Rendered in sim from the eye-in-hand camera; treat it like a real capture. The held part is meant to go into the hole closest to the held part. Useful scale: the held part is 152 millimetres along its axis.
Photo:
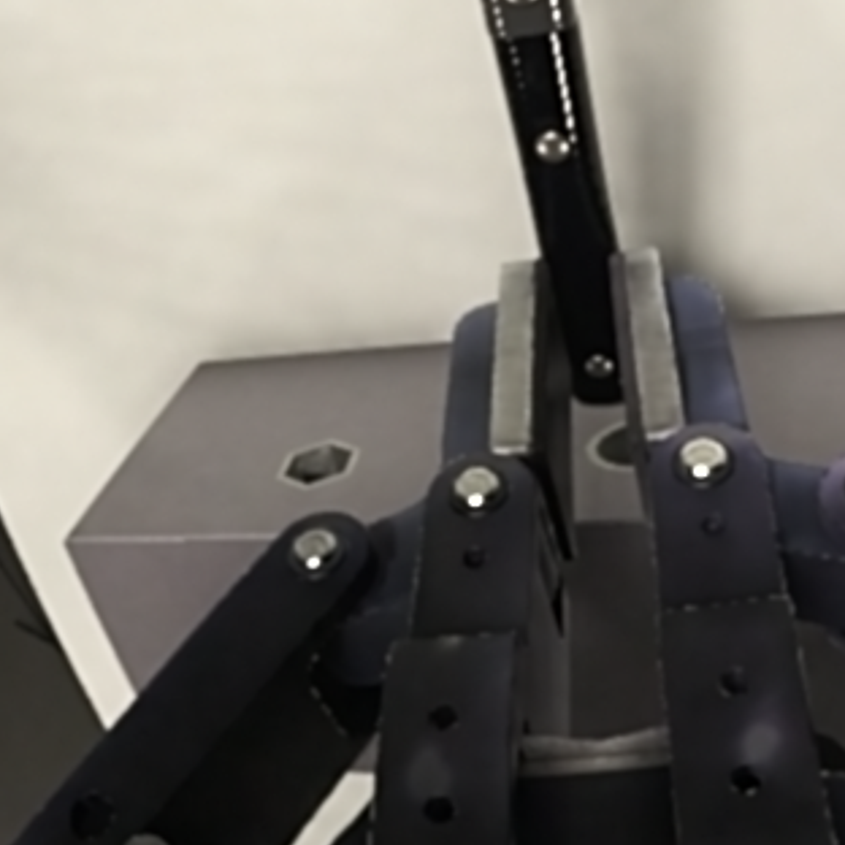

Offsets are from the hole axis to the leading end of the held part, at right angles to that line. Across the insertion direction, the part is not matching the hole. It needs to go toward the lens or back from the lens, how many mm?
Back from the lens, 4.2 mm.
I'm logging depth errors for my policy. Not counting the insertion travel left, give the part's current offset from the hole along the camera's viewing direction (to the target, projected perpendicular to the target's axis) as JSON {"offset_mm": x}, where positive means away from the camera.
{"offset_mm": -4.2}
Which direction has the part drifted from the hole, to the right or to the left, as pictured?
It has drifted to the left.
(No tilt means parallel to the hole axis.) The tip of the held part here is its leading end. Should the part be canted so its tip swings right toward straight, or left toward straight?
Left
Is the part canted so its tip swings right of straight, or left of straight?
Right
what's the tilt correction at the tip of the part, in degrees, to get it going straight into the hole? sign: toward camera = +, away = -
+18.6°
